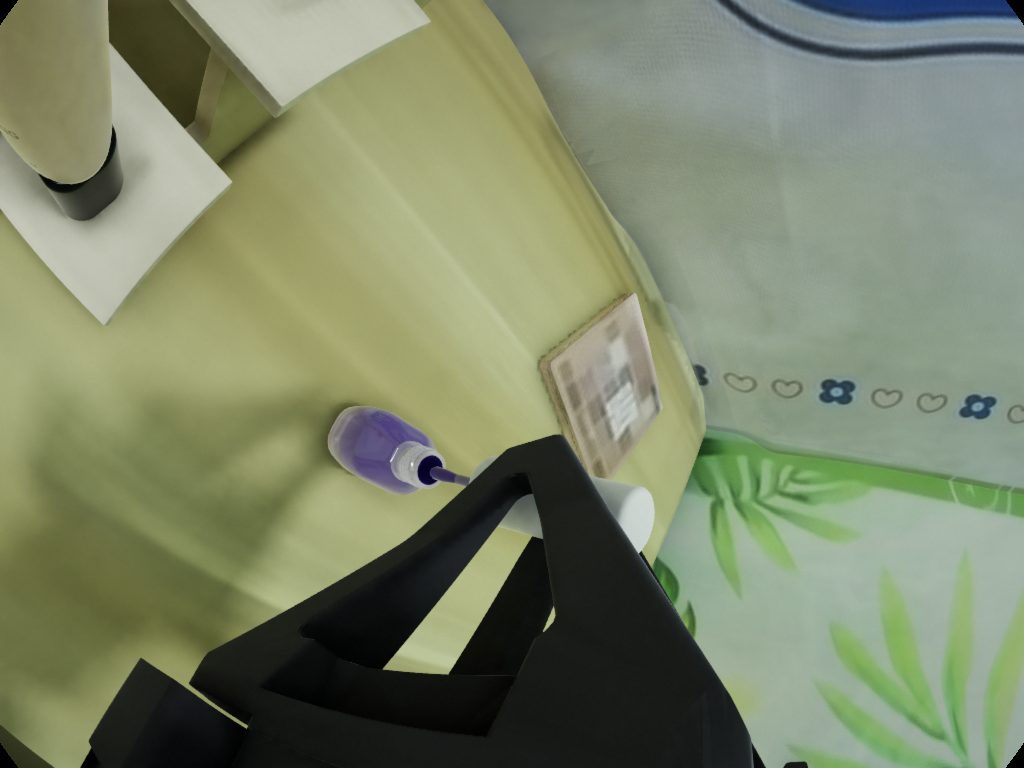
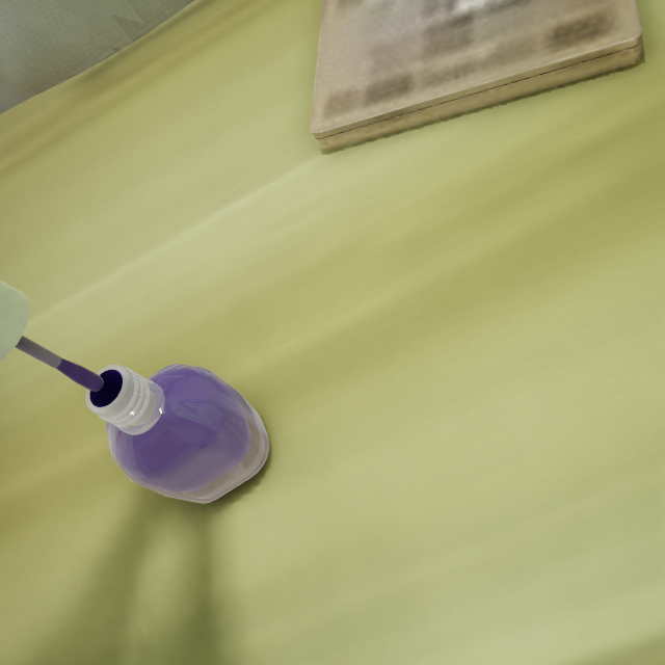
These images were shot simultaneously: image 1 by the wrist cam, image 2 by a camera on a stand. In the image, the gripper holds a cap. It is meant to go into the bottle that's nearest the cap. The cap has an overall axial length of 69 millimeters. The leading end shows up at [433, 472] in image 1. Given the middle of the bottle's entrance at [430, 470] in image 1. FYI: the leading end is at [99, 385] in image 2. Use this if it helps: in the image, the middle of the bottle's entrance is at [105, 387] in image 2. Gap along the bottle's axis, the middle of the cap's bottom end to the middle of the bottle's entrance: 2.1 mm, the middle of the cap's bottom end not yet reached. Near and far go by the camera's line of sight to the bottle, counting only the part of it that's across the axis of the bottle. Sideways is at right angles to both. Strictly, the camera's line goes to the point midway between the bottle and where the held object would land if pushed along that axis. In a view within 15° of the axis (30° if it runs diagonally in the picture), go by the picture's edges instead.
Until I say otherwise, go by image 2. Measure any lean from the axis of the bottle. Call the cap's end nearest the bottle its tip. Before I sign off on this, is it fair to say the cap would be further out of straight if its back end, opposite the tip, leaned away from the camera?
Yes
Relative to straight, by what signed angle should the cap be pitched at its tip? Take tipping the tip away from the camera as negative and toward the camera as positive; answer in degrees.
-4°
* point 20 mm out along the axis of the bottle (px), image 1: [471, 487]
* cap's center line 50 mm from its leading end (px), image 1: [563, 506]
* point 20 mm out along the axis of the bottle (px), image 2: [41, 351]
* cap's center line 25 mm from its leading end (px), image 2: [9, 336]
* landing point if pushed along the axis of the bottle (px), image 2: [105, 388]
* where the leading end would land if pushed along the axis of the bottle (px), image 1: [429, 470]
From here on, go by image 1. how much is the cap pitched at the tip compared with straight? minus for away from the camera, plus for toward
-3°
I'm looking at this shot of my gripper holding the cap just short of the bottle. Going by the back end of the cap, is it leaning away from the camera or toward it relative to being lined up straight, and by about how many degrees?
Toward the camera, 3°
